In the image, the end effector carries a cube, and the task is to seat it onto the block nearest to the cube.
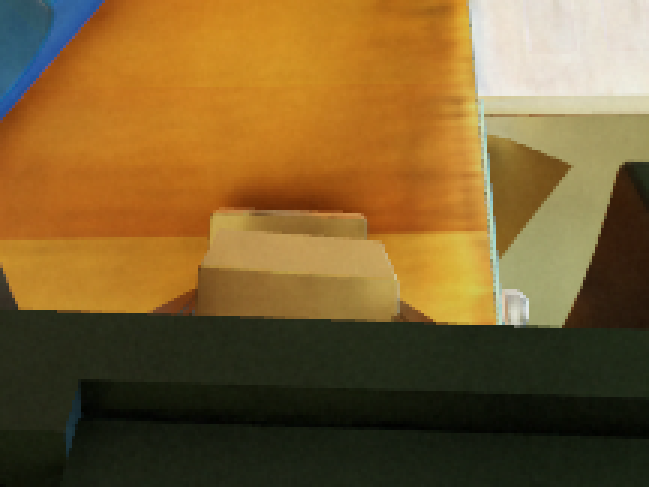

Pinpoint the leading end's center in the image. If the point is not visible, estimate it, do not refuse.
x=293, y=329
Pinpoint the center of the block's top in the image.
x=285, y=303
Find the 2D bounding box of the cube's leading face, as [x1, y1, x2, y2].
[199, 228, 382, 436]
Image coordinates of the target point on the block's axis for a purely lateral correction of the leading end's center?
x=284, y=313
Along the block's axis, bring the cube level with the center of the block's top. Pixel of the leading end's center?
x=294, y=318
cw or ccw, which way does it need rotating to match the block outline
ccw
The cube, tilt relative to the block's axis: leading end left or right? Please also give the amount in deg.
Unclear from this view: probably between 14° left and 14° right. I'd look again from closer, or from another side.
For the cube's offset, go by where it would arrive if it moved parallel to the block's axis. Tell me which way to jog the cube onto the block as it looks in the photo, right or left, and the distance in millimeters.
Left, 1.7 millimeters
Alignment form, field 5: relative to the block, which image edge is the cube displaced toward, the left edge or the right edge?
Right edge
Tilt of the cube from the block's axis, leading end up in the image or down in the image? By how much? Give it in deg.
Unclear from this view: probably between 30° up and 1° up. A closer look or another angle would help.
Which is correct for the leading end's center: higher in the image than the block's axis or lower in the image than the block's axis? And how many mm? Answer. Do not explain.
Lower, 2.3 mm
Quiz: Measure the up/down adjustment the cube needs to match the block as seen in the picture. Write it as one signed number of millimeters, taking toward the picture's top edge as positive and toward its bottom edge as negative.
+2.3 mm
